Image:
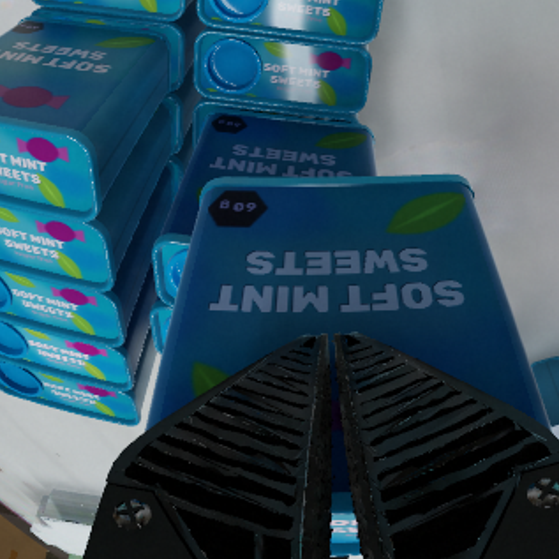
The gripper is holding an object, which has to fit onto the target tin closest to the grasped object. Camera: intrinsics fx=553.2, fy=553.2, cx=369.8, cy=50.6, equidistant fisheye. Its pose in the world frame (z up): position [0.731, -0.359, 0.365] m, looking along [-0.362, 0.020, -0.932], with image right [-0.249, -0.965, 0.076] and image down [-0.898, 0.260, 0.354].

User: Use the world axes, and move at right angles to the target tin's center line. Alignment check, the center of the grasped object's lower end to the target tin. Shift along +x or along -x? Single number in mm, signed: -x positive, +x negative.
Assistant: -14

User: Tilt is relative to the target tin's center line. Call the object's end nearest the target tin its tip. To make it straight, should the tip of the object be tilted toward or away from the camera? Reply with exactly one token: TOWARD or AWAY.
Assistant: AWAY

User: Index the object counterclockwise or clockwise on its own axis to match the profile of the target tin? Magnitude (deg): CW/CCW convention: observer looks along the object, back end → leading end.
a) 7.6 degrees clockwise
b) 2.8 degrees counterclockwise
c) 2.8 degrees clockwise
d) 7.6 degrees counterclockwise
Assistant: a

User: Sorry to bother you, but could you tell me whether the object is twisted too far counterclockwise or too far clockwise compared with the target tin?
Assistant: Counterclockwise

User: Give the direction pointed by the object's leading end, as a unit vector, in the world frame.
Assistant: [0.05, -0.02, -1.00]

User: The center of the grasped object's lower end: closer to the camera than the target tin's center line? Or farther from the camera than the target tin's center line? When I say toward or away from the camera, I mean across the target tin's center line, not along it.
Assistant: farther

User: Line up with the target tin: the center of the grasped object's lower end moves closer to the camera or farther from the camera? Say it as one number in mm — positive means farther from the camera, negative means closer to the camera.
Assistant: -6

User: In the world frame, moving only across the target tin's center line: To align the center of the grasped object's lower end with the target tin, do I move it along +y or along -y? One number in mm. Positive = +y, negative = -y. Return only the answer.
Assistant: 21

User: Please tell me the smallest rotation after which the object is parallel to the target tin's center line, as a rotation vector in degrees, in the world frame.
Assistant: [1, 3, 0]

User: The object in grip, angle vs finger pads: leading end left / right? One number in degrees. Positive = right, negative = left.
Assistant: 1.2

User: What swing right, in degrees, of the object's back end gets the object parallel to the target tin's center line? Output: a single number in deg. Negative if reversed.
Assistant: 0.0

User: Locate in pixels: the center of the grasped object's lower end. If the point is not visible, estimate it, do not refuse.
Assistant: [337, 221]

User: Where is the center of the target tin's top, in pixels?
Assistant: [281, 74]

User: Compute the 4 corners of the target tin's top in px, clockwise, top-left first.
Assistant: [194, 27], [375, 48], [364, 117], [192, 98]

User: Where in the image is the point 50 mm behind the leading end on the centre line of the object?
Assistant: [342, 350]

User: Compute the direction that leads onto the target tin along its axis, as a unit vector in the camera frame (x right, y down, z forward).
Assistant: [-0.08, -0.35, 0.93]

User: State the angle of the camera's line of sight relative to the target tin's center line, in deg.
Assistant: 23.5 degrees

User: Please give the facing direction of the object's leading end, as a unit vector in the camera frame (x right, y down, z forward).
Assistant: [-0.07, -0.40, 0.91]

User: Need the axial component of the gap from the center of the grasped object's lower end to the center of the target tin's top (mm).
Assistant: 100 mm

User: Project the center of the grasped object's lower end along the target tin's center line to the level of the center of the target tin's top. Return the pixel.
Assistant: [332, 89]
